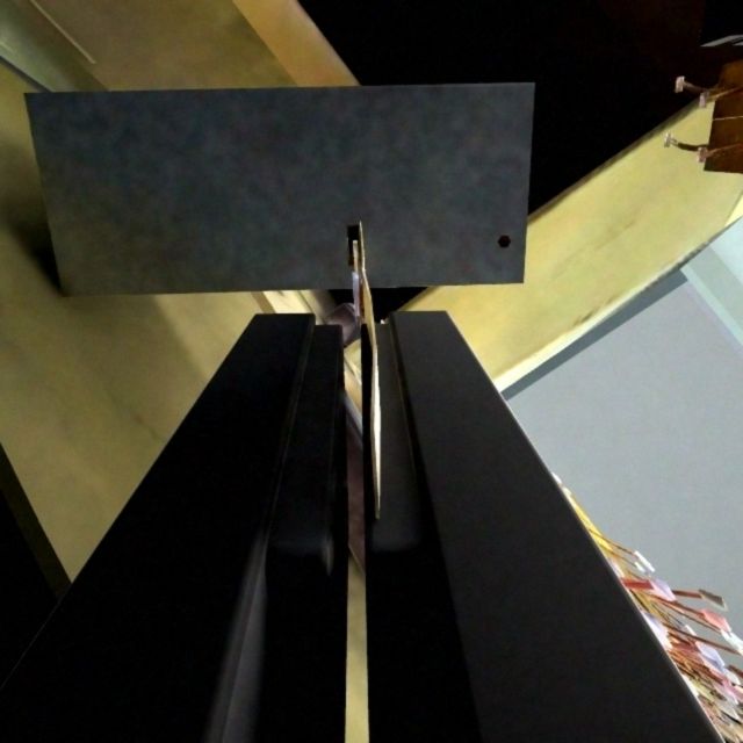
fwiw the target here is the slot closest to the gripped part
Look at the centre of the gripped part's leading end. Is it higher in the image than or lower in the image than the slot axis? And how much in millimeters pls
Lower, 2.0 mm

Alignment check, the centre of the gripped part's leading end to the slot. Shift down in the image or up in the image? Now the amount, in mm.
Up, 2.0 mm

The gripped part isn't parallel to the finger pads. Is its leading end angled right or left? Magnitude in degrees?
Left, 0.8°

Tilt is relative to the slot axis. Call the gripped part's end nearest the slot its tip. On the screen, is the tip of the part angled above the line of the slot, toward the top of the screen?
Yes

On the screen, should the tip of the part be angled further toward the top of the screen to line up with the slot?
No

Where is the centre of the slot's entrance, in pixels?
(354, 245)

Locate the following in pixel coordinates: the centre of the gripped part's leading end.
(355, 254)

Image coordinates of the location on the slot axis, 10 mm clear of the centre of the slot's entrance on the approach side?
(354, 249)

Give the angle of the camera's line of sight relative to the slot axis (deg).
4.3°

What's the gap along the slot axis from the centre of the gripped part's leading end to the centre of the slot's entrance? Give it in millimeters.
Unclear when looking along the axis: probably 0 to 15 mm. A look from the side would settle it.

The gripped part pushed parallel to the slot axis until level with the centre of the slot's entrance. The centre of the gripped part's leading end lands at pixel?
(355, 253)
